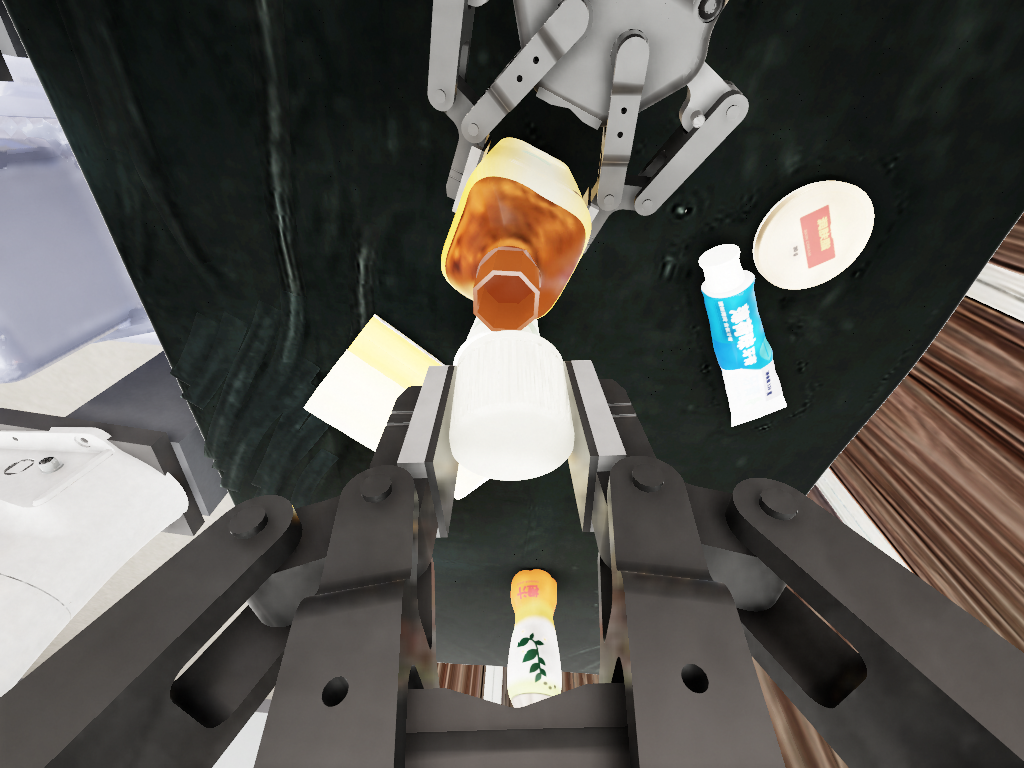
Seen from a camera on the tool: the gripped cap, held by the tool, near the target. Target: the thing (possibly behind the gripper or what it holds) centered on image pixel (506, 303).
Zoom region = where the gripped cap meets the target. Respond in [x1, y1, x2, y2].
[330, 190, 640, 500]
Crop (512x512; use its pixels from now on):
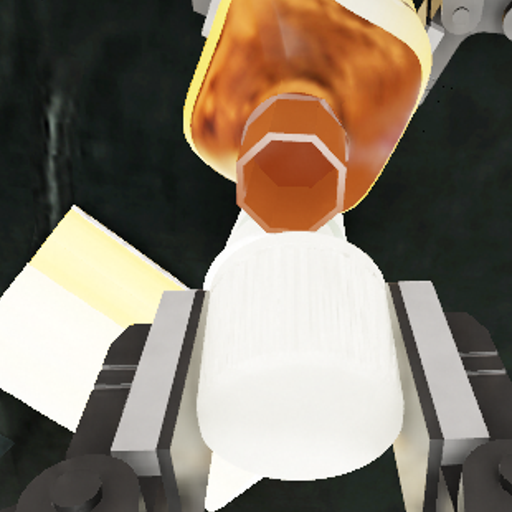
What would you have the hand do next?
Swing the gripped cap's tail end 4.3° left and 9.3° closer to the camera, pivoting on its leading end. Shift the gripped cap 3.5 mm left and 5.1 mm closer to the camera. Then slide it straight on.
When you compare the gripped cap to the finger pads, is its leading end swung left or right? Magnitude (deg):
right, 0.3°
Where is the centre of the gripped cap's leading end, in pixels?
(298, 302)
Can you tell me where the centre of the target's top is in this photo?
(290, 186)
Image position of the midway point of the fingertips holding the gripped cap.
(299, 357)
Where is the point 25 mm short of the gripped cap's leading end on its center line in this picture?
(300, 425)
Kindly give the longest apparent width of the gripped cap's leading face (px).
177 px
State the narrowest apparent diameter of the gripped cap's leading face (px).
129 px
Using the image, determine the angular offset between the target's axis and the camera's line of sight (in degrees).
23.9°
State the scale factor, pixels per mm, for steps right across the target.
5.0
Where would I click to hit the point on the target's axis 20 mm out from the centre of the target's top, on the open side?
(284, 233)
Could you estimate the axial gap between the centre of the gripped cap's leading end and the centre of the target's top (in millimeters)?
33.7 mm
